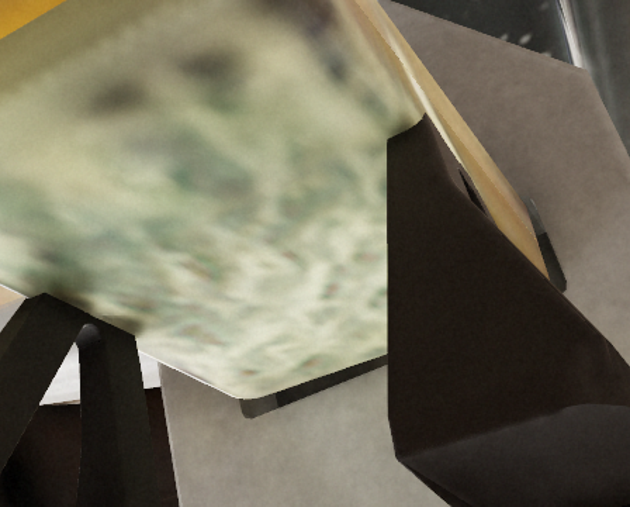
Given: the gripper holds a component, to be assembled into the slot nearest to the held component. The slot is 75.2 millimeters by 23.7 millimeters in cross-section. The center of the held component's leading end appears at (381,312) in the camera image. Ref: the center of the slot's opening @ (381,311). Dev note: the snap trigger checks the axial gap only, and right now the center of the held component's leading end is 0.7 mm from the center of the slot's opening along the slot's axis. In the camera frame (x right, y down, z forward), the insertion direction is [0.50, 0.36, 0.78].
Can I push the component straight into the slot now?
No. Turn the component 4 degrees anticlockwise, as seen from its rear end. Then guide it straight in.
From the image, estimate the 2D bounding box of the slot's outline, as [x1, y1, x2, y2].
[224, 192, 570, 422]
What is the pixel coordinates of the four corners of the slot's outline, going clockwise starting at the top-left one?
(224,327), (529,192), (570,291), (243,422)
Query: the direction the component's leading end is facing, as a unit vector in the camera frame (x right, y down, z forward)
[0.52, 0.37, 0.77]
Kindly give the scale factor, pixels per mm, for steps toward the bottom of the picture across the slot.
4.4
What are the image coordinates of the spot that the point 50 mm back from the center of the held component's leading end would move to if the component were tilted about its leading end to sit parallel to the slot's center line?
(268,221)
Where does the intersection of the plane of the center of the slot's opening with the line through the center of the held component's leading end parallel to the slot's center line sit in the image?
(383,313)
